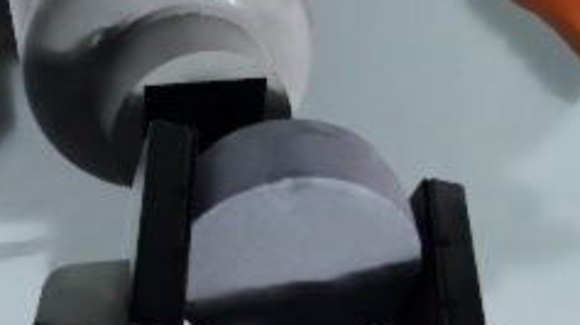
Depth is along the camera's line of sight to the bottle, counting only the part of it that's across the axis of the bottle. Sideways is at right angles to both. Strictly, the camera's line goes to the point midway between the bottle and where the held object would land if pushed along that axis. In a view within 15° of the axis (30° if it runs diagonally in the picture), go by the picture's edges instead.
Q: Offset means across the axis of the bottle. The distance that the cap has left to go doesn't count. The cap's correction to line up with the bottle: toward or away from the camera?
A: Toward
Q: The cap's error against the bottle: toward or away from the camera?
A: Away
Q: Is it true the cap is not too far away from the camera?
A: No
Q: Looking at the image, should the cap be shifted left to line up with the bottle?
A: Yes
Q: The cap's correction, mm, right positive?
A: -7 mm
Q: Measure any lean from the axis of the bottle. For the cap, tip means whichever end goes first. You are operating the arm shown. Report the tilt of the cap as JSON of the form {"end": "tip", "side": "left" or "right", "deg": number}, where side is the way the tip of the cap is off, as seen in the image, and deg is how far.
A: {"end": "tip", "side": "right", "deg": 13}
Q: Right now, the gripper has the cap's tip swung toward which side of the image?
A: Right
